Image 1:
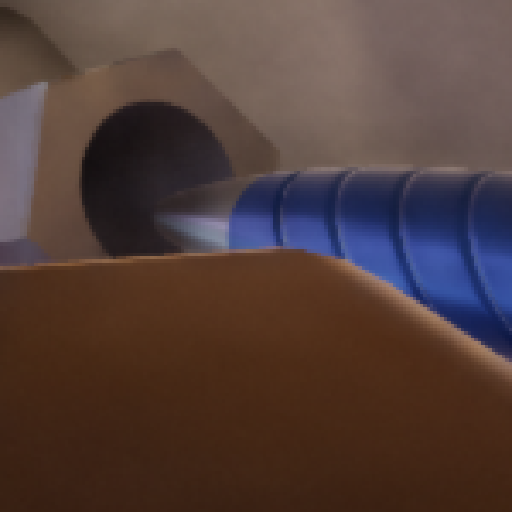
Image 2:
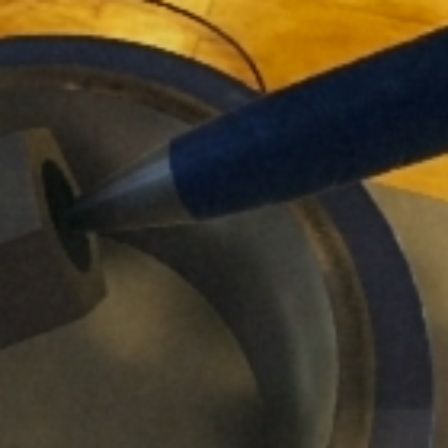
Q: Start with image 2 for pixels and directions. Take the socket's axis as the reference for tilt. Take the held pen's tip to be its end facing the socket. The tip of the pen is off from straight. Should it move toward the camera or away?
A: toward
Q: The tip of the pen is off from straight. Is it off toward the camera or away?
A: away
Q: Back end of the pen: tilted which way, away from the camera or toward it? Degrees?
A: Toward the camera, 14°
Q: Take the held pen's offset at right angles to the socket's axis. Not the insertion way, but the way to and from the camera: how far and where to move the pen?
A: 1.9 mm farther from the camera
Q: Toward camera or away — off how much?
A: 1.9 mm toward the camera.
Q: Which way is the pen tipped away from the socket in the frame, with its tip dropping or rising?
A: rising
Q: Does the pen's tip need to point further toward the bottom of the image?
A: Yes
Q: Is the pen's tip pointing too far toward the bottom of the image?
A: No
